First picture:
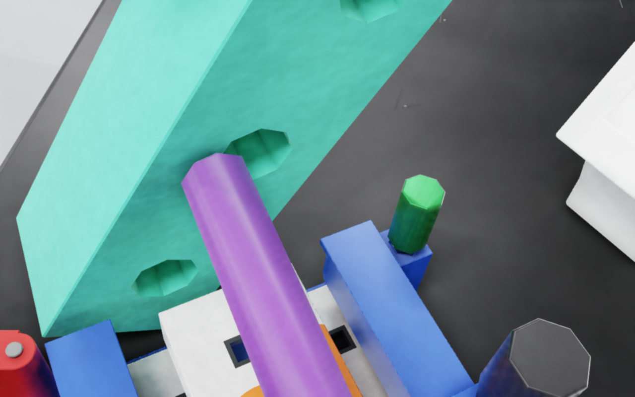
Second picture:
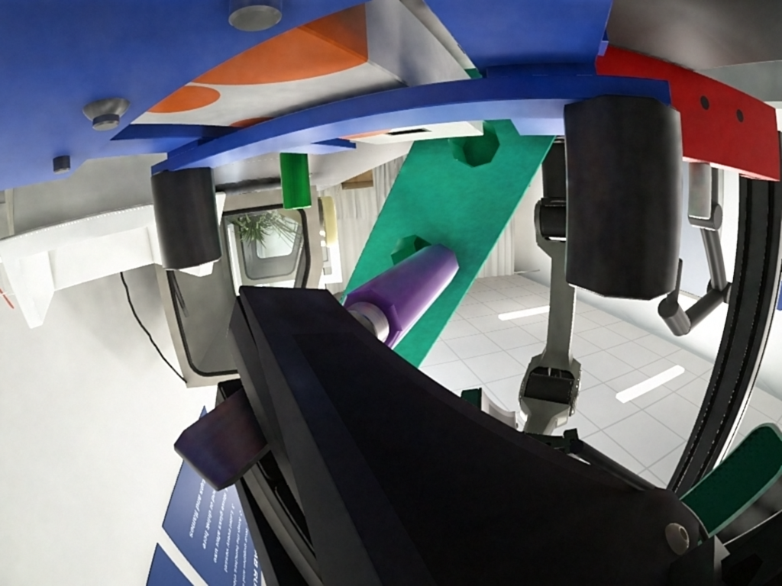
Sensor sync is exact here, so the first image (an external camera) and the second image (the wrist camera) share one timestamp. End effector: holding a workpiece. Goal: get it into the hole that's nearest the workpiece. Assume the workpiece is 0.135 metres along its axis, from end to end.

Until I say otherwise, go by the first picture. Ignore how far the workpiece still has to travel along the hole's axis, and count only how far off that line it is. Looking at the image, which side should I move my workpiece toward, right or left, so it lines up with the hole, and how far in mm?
Right, 13 mm
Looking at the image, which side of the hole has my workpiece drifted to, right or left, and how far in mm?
Left, 13 mm
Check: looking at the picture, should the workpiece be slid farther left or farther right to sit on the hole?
Farther right
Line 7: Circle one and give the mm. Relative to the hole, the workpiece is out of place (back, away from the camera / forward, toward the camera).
Forward, toward the camera, 5 mm
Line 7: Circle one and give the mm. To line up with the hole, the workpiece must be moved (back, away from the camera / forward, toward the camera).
Back, away from the camera, 5 mm
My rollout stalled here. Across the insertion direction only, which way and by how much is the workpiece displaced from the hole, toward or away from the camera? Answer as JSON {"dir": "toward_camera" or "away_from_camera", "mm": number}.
{"dir": "toward_camera", "mm": 5}
